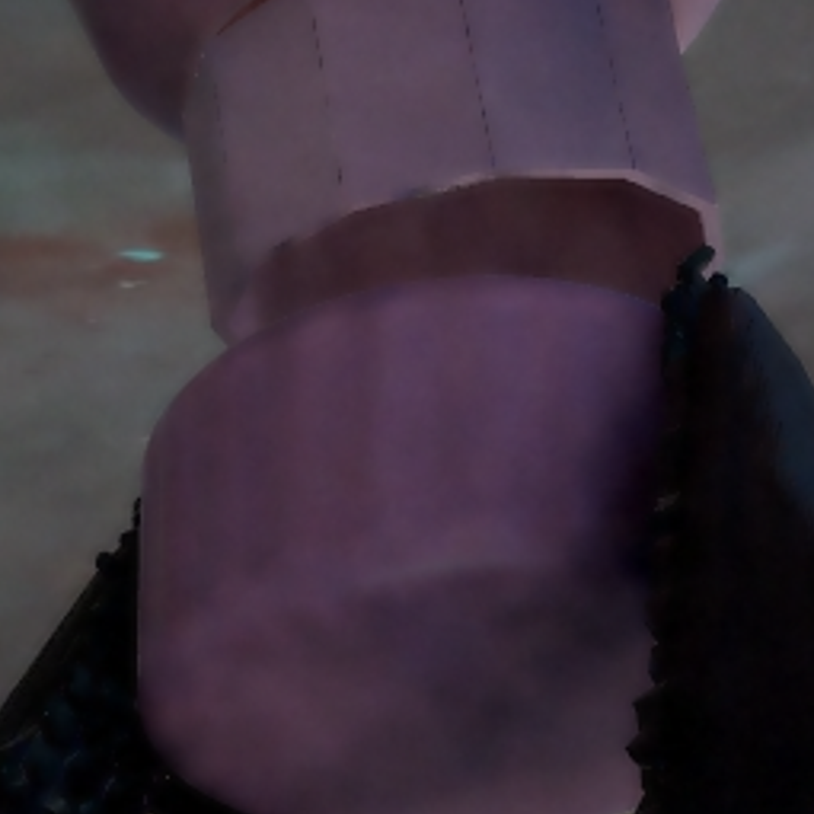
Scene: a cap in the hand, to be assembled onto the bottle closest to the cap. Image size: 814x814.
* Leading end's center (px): [456, 455]
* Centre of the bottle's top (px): [471, 294]
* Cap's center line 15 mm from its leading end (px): [470, 608]
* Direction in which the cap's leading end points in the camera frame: [-0.07, -0.84, 0.54]
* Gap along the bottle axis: 0.0169 m
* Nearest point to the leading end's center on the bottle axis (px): [504, 466]
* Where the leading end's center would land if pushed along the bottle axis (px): [424, 278]
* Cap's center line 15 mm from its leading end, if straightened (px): [486, 622]
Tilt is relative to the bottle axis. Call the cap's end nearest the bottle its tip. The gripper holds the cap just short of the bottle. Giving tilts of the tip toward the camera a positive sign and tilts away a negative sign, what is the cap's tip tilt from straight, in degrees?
-14.4°
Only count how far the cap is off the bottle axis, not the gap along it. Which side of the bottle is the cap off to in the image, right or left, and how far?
Left, 4.0 mm
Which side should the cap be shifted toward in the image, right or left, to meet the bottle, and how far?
Right, 4.0 mm
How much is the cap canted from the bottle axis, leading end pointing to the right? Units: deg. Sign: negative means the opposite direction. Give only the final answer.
4.0
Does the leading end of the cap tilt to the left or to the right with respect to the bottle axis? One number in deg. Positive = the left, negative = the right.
-4.0
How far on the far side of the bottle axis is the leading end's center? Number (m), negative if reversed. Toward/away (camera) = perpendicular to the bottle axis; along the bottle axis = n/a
-0.0053
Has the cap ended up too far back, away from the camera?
No
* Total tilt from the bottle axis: 14.9 deg
